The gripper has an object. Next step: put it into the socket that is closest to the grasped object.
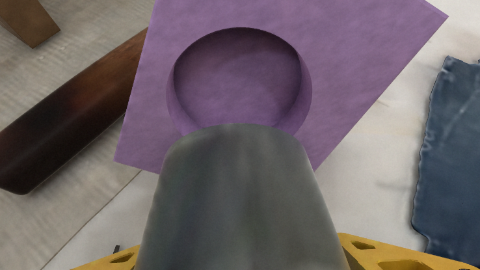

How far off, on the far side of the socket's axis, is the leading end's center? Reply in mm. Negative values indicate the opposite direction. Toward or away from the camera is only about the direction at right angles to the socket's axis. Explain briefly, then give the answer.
Leading end at (235, 163), socket at (239, 103)
Gap along the axis ≈ 18.9 mm
Pushed straight in, it lands at (234, 133)
Its miss has a component of 30.1 px away from the camera
Scale that way ≈ 2.03 px/mm
Offset = 30.1 / 2.03 = 14.8 mm
Final answer: 14.8
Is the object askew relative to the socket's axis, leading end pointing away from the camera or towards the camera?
towards
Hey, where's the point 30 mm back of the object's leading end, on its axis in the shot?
(239, 250)
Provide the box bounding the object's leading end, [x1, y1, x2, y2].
[165, 119, 304, 192]
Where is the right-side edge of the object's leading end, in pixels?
(303, 159)
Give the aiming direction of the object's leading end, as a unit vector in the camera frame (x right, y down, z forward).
[-0.04, -0.79, 0.61]
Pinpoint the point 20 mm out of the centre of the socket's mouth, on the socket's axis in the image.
(242, 132)
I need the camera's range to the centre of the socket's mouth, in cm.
10.3 cm
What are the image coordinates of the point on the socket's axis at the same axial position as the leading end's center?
(242, 130)
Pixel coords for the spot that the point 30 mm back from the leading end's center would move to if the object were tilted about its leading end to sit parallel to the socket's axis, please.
(238, 237)
